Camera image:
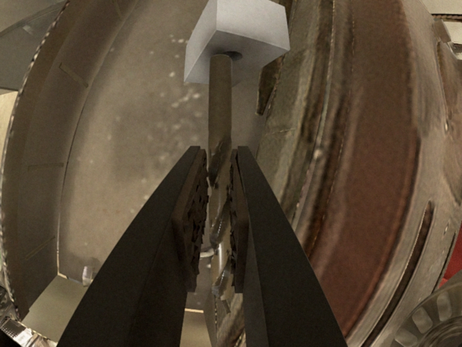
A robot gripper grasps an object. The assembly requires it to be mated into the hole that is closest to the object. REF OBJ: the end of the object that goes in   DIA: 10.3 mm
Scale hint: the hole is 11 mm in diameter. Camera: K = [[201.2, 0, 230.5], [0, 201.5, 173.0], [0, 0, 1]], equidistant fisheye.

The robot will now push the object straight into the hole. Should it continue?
No. Shift the object 5 mm right and 2 mm farther from the camera. Then slide it straight in.

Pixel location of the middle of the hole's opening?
(231, 56)

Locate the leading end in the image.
(220, 58)

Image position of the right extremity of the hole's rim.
(242, 56)

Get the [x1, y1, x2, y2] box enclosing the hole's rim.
[219, 50, 242, 61]

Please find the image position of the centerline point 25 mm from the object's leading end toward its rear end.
(220, 108)

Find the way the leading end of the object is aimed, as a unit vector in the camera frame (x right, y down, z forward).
[0.00, -1.00, -0.07]

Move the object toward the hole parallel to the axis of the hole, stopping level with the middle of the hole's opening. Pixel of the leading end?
(220, 54)
